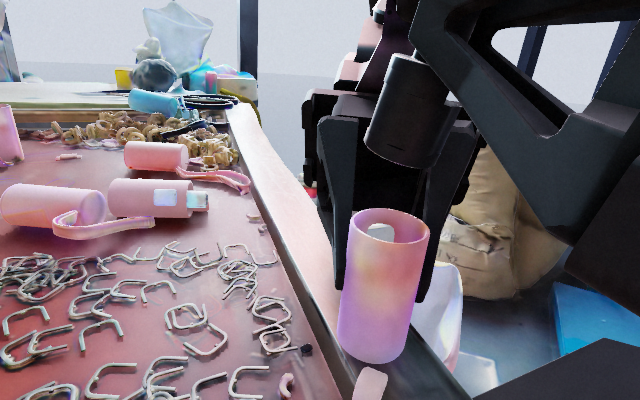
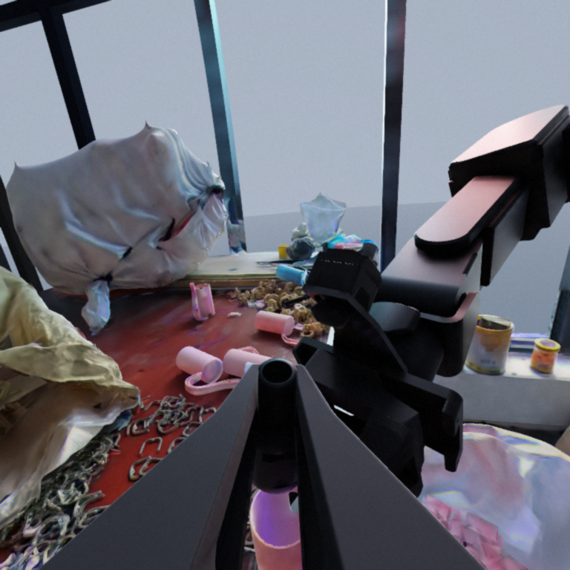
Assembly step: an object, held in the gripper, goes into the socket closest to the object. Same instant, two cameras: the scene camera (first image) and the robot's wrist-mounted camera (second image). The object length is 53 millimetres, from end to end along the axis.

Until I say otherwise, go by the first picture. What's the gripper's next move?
Tilt the object's rear end 12° to the left and 2° away from the viewer, pivoting on its bottom. Shift the object 1.3 mm to the right and 1.1 mm toward the viewer. Then guide it straight in.
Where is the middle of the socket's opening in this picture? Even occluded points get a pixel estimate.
[389, 224]
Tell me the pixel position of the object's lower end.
[398, 152]
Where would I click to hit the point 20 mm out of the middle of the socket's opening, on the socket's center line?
[398, 176]
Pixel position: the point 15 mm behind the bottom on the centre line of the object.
[414, 113]
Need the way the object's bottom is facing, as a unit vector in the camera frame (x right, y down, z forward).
[-0.26, 0.85, 0.46]
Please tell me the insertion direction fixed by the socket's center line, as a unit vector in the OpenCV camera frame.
[-0.08, 0.91, 0.40]
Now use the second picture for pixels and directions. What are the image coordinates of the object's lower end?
[276, 459]
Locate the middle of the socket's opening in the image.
[282, 509]
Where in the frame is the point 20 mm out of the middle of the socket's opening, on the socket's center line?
[278, 478]
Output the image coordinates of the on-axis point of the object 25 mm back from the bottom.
[276, 422]
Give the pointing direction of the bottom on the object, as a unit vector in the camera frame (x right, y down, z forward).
[-0.02, 0.88, 0.48]
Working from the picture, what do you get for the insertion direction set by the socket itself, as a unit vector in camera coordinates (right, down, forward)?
[0.08, 0.94, 0.32]
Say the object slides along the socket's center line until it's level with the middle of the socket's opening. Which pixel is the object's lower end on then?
[282, 505]
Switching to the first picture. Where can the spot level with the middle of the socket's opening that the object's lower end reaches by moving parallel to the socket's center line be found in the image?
[386, 222]
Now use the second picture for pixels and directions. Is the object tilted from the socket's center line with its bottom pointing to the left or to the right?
Left
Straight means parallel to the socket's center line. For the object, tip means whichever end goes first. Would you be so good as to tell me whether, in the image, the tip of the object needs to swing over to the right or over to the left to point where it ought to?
It needs to swing 4° over to the right.
